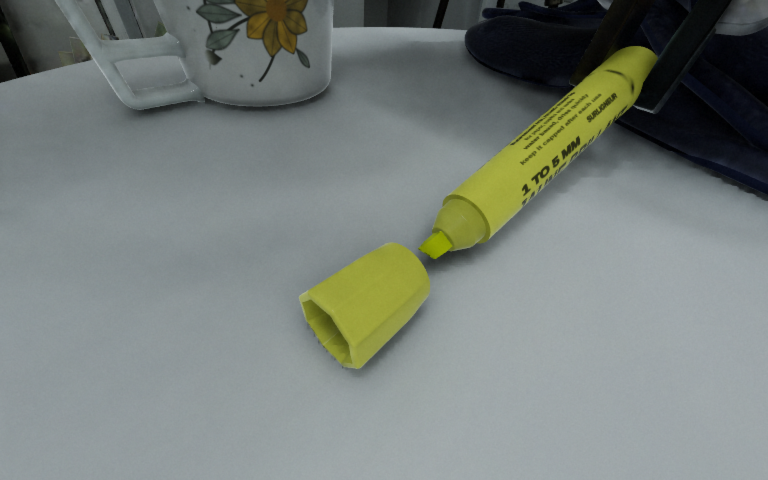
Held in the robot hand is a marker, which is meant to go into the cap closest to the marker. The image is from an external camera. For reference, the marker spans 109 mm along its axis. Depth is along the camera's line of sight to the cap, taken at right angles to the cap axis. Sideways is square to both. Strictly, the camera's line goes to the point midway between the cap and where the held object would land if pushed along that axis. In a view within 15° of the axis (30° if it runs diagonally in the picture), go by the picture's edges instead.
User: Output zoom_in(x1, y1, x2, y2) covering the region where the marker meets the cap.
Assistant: zoom_in(340, 160, 490, 310)
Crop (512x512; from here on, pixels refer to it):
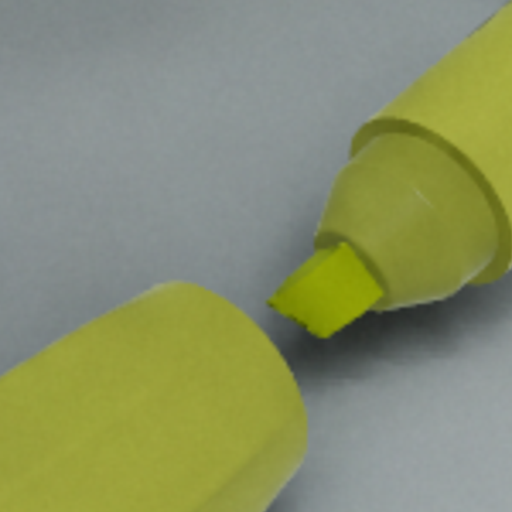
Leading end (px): (282, 322)
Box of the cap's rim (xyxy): [145, 289, 301, 469]
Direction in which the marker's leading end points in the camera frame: [-0.73, 0.60, -0.33]
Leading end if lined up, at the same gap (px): (284, 331)
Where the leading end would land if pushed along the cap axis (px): (217, 373)
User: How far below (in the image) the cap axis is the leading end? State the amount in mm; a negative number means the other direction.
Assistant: -0.5
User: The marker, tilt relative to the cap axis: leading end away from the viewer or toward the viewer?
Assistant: Away
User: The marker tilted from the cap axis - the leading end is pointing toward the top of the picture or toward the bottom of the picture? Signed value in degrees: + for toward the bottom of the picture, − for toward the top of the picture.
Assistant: 4
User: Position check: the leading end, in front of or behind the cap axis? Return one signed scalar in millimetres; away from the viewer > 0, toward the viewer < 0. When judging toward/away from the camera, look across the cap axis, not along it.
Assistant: -0.5
